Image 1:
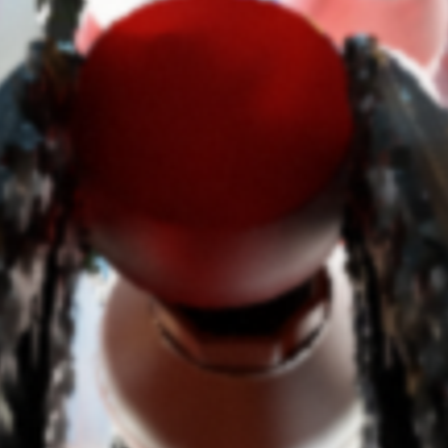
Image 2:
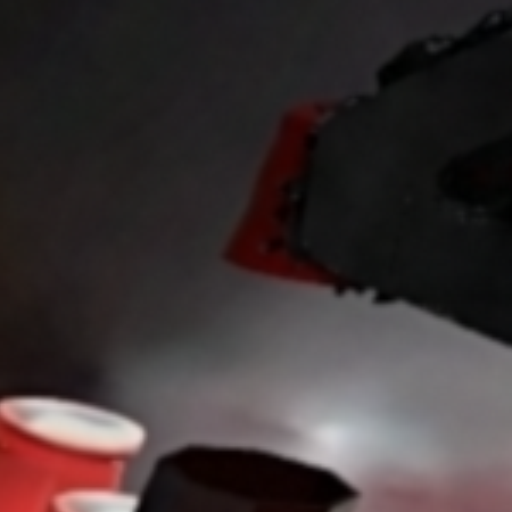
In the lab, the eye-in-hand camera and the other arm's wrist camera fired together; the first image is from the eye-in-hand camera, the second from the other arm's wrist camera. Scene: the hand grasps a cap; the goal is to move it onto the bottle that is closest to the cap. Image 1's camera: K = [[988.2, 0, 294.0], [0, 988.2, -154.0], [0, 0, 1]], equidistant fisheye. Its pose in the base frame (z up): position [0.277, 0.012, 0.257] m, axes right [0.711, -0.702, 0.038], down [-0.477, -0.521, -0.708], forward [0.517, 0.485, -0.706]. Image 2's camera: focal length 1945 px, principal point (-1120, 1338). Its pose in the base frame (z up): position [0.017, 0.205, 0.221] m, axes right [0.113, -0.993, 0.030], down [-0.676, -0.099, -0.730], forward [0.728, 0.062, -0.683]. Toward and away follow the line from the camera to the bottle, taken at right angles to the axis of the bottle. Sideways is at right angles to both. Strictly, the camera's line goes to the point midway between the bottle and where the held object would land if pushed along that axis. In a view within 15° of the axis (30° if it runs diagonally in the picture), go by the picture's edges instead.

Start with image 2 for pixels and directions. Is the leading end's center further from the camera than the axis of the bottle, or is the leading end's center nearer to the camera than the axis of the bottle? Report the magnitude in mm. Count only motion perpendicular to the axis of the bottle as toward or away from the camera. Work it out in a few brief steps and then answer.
Image 2: leading end at (357, 265), bottle at (256, 475)
Image 1: leading end at (215, 178), bottle at (238, 260)
Let g be the gap along the axis, d the offset away from image 2's camera, and s the offset to the right in image 2
s ≈ -0.3 mm
In image 2 it looks 24.6 mm out along the axis: 0.97 g + 0.26 d = 24.6
In image 1 it looks -2.2 mm across the axis (right is positive): 0.97 d + 0.23 s = -2.2
Solving: g = 25.9 mm, d = -2.2 mm
Answer: nearer, 2.2 mm
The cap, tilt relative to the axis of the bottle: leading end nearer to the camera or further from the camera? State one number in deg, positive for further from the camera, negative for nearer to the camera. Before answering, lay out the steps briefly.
If it were straight, the cap would be seen about 79° from end-on
It's seen about 81° from end-on
Its top leans 81 - 79 = 2° further from the camera, so its leading end points nearer to the camera
Answer: -2
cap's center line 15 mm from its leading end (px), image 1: (212, 102)
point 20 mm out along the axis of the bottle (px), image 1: (236, 199)
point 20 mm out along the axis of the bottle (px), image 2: (336, 314)
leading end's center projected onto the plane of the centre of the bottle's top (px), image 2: (251, 479)
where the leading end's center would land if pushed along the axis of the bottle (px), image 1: (221, 262)
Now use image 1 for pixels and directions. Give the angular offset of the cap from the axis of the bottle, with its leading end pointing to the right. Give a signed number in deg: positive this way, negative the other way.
-1
